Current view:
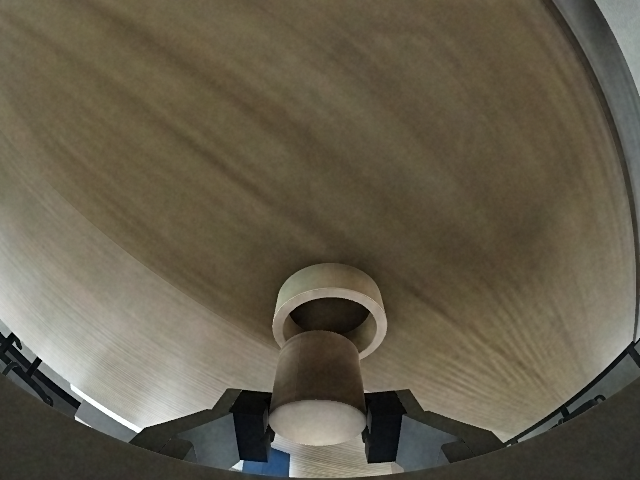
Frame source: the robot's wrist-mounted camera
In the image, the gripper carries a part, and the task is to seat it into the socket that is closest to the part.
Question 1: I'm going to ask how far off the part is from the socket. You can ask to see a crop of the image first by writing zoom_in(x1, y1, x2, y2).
zoom_in(210, 220, 420, 430)
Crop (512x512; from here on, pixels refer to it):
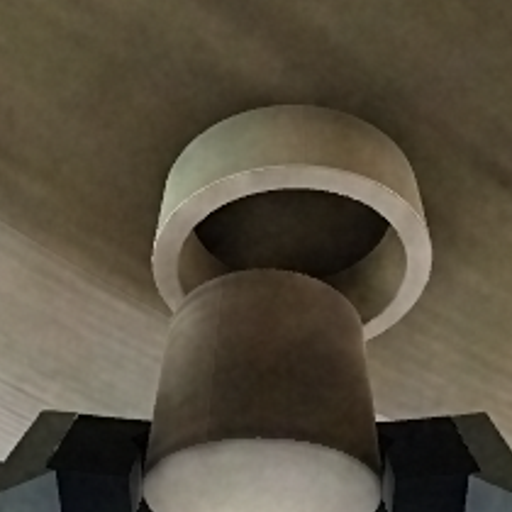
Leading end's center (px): (265, 338)

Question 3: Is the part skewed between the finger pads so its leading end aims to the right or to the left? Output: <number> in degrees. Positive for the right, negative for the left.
0
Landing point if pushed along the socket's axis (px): (266, 322)

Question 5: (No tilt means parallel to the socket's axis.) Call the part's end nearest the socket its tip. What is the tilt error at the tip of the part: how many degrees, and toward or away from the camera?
6° away from the camera
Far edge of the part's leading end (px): (267, 397)

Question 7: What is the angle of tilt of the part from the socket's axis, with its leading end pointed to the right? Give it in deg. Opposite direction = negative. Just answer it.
0
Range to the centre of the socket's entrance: 9.8 cm
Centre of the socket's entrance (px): (292, 276)
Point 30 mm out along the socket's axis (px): (297, 462)

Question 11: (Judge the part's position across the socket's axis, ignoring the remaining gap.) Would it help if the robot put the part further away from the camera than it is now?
No
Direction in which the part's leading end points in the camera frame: [0.01, -0.37, 0.93]
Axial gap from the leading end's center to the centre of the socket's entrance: 3 mm
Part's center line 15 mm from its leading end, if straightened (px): (264, 422)
